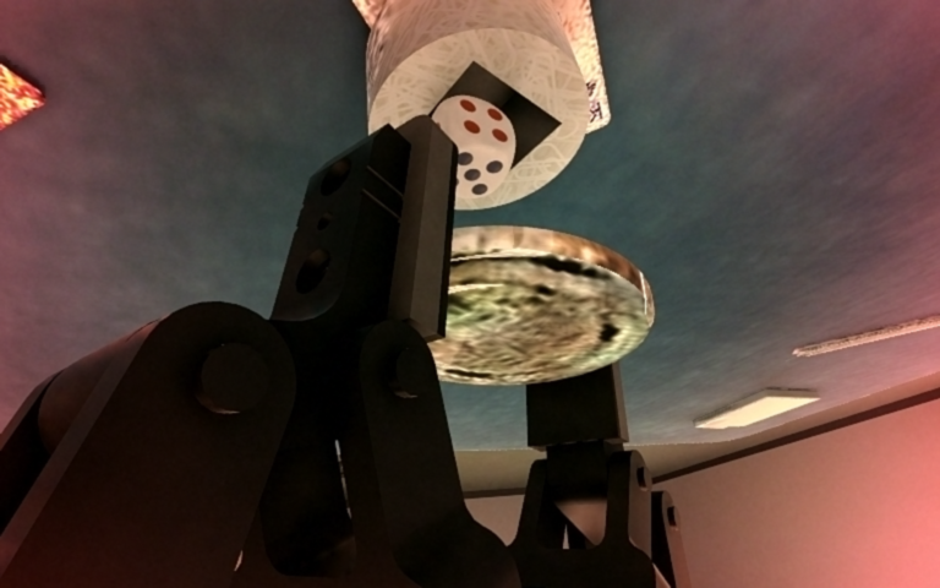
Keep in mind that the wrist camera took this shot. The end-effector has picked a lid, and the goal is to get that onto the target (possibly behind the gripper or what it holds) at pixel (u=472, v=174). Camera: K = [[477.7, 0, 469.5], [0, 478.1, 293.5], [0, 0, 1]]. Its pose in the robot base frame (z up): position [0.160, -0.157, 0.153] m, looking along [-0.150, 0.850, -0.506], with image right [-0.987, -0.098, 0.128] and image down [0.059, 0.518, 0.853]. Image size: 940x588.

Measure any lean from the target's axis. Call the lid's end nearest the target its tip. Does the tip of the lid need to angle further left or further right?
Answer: Further left
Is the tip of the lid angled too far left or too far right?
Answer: Too far right
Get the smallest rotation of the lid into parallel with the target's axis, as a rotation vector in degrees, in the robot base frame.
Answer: [2, -9, 0]
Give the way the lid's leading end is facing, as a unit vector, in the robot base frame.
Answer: [-0.15, -0.03, -0.99]
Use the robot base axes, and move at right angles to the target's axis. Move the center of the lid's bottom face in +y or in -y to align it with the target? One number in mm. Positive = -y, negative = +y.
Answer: +4
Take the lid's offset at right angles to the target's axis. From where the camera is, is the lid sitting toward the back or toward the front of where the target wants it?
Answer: back
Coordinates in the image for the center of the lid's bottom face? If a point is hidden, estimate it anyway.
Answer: (494, 318)
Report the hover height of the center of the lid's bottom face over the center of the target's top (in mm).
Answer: 36 mm
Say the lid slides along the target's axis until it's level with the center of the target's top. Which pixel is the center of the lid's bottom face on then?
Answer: (471, 186)
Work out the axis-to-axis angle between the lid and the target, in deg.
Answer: 9°
